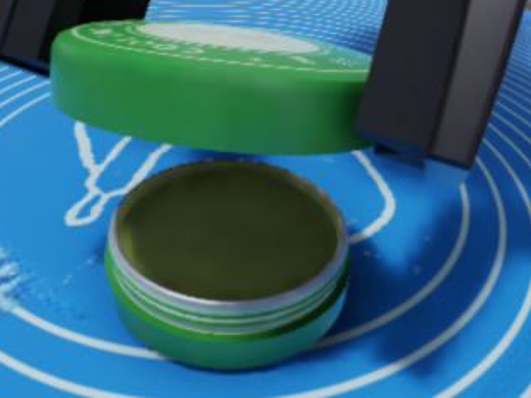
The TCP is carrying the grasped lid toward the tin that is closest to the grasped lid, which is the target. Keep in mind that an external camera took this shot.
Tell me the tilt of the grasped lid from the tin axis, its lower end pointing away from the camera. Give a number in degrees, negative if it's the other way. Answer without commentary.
-11
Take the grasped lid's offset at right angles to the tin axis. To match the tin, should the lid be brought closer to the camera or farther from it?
Farther
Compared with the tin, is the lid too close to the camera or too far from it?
Too close
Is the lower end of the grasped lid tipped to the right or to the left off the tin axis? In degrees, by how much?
Left, 5 degrees
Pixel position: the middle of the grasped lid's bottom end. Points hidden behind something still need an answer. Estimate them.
(220, 98)
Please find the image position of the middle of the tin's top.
(228, 218)
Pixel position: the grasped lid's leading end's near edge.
(220, 153)
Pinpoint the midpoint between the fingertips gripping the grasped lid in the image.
(204, 113)
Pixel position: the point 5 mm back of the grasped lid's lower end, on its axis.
(224, 63)
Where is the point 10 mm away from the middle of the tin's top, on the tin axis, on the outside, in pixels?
(230, 168)
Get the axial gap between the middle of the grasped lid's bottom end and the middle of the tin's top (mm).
24 mm
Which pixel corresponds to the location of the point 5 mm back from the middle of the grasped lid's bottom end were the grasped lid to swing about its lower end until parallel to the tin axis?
(221, 65)
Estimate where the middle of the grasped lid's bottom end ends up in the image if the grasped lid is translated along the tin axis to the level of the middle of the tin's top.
(218, 234)
